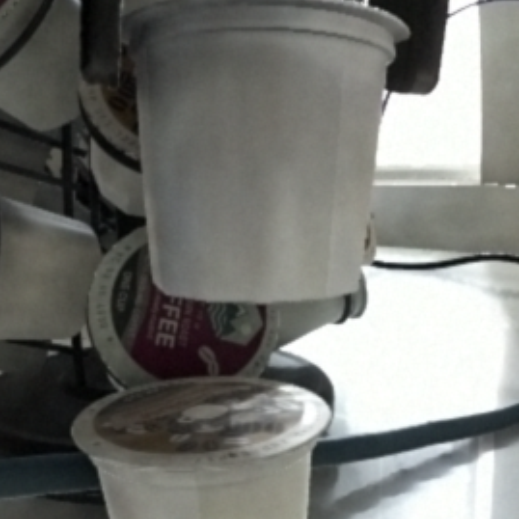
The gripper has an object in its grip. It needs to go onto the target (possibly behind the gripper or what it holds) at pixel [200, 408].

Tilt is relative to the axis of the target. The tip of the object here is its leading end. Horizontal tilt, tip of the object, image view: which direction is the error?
Left

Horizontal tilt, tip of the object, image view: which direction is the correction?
Right

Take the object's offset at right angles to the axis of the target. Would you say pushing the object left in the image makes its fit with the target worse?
No

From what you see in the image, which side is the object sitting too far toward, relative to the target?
The right

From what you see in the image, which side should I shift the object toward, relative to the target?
The left

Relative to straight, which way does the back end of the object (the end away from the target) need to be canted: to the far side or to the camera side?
Far side

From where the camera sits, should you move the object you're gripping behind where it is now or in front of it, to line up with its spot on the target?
Behind

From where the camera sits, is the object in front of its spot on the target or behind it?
in front
